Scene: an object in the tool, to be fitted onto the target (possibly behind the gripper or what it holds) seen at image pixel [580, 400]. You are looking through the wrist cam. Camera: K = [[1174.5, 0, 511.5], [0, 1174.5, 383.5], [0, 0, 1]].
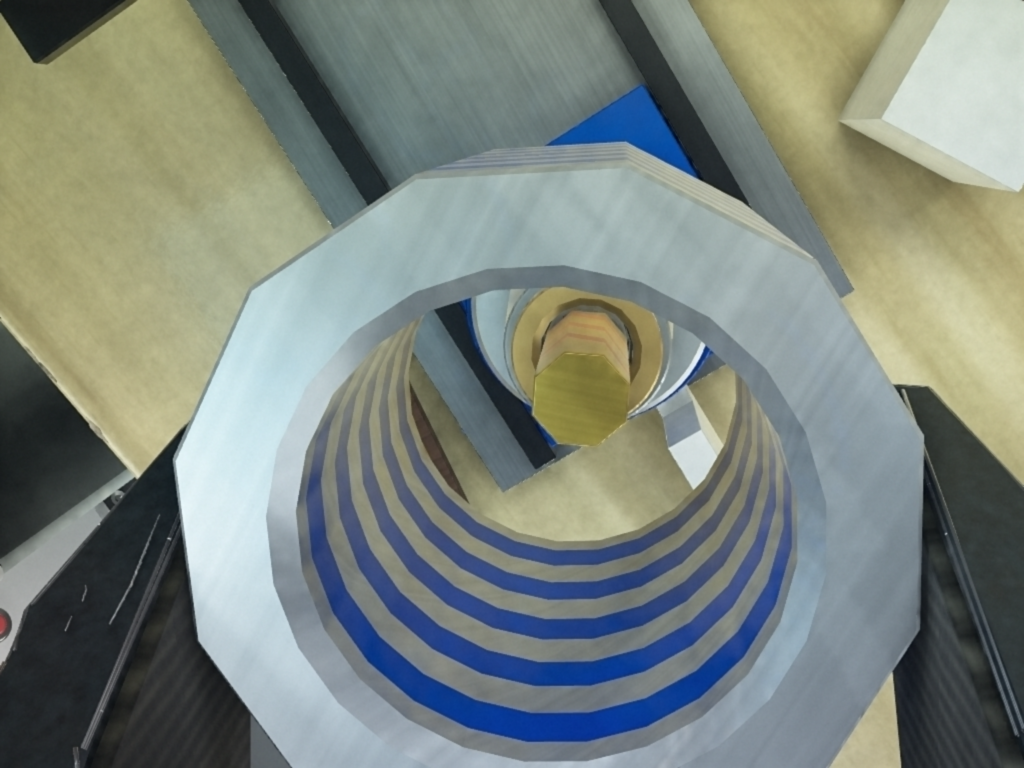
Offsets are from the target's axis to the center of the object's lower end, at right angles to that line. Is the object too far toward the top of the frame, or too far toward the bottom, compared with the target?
Too far toward the top
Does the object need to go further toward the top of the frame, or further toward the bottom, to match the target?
Further toward the bottom
